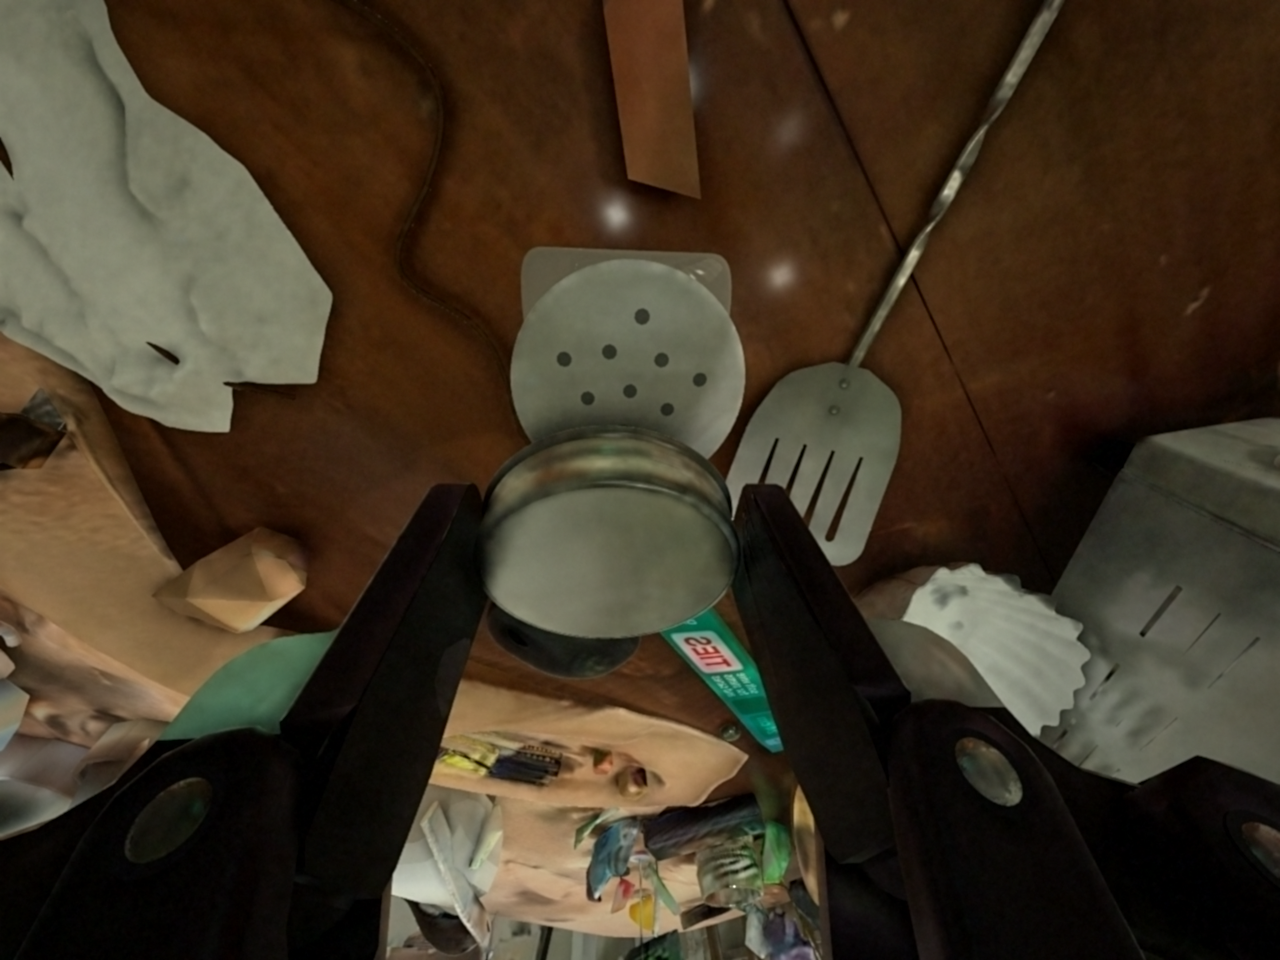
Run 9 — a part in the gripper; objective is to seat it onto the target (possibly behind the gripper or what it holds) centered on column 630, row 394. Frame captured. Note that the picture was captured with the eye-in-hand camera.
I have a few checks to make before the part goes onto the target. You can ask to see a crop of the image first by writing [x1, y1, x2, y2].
[350, 190, 1020, 860]
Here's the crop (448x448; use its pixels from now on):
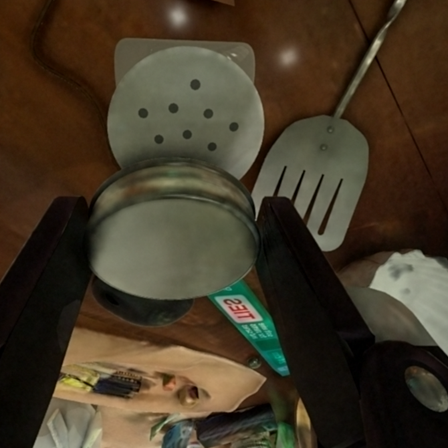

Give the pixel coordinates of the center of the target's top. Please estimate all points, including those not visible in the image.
(187, 136)

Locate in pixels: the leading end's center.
(174, 224)

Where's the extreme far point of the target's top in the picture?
(187, 203)

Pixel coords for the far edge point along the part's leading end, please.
(176, 269)

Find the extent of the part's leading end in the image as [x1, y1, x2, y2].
[89, 156, 254, 269]

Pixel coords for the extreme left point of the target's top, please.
(107, 137)

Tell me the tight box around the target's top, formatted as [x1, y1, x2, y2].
[106, 46, 265, 202]

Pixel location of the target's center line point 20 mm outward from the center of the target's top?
(190, 171)

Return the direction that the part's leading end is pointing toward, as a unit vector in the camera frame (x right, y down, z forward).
[-0.05, -0.66, 0.75]

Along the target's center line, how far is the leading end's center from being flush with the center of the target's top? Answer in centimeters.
0.54 cm

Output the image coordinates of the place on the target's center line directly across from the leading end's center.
(187, 144)

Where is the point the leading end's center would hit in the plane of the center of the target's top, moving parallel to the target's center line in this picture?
(174, 213)

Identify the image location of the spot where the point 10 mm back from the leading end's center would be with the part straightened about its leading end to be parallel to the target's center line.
(173, 250)

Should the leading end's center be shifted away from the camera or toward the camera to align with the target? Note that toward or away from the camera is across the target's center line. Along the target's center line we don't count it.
toward

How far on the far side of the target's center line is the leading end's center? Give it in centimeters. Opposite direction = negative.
2.31

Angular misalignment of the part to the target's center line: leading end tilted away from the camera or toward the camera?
toward

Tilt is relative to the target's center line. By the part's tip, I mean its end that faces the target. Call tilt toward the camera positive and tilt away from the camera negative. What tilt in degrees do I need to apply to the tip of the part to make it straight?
-11°

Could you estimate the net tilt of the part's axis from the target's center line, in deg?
11 degrees
